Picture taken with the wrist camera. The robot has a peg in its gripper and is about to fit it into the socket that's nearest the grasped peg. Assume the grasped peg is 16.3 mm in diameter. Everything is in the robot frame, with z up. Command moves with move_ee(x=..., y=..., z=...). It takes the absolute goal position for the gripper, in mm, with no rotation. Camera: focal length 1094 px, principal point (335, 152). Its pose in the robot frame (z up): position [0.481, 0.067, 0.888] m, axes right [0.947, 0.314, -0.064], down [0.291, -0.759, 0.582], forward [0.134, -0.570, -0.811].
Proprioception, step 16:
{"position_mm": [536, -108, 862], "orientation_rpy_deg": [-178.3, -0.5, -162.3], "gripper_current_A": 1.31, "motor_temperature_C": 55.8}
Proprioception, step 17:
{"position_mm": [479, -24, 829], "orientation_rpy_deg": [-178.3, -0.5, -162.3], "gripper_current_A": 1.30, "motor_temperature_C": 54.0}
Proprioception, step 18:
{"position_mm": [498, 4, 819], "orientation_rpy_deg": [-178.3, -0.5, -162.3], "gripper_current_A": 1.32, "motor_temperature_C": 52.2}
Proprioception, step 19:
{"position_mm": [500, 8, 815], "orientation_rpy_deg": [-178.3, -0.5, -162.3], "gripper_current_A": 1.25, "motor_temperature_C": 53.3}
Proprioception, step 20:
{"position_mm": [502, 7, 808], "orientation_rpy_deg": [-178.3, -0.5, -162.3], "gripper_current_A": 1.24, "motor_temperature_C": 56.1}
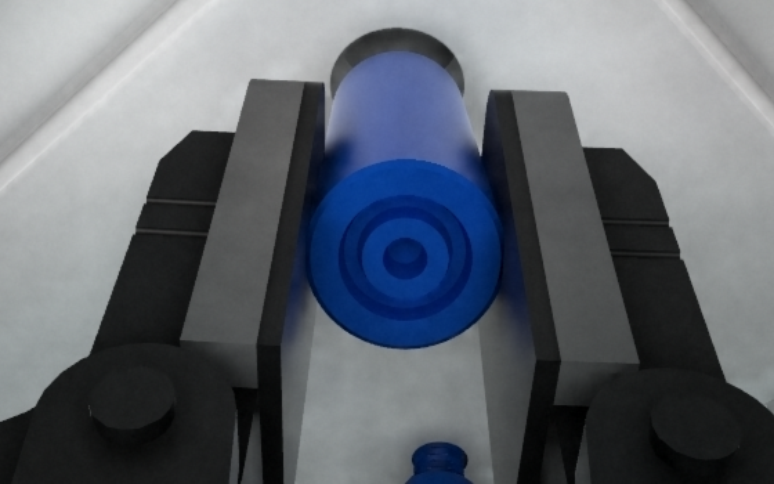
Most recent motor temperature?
56.1 C
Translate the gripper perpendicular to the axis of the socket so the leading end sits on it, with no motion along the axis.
move_ee(x=502, y=7, z=808)
